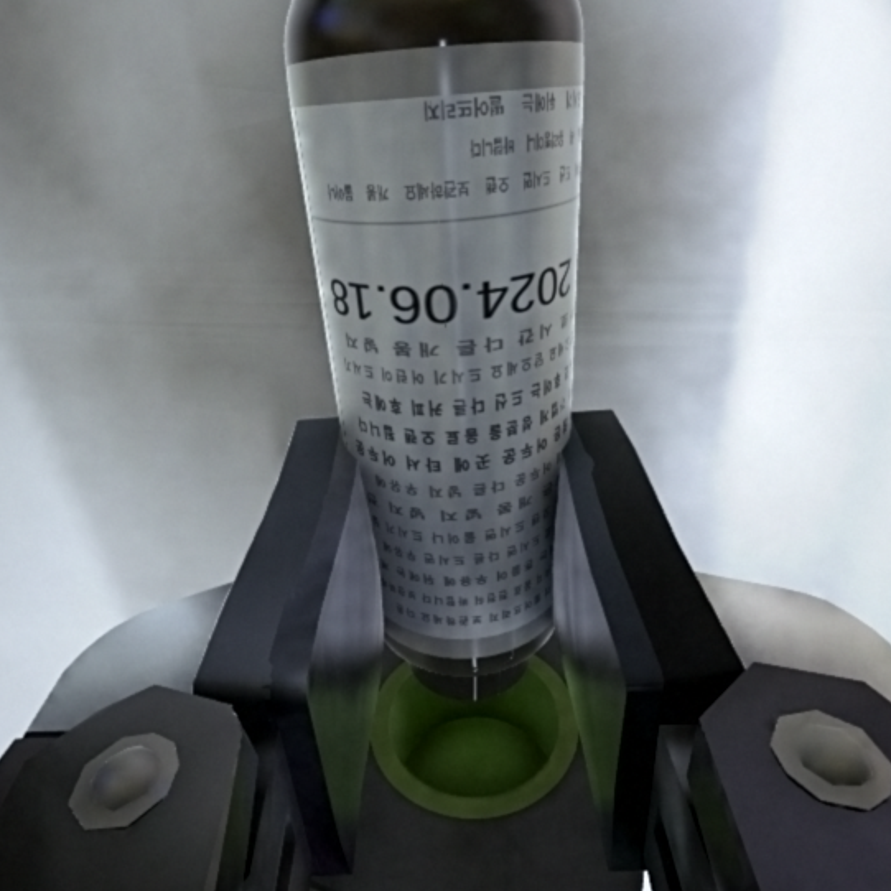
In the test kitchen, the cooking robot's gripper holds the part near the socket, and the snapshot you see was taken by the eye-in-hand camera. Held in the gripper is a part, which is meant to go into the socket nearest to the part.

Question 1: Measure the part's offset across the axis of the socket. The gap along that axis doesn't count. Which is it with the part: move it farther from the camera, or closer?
Move it farther from the camera, 3.3 mm.
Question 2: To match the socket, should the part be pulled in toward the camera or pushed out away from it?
Pushed out
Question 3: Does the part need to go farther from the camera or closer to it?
Farther from the camera, by 3.3 mm.
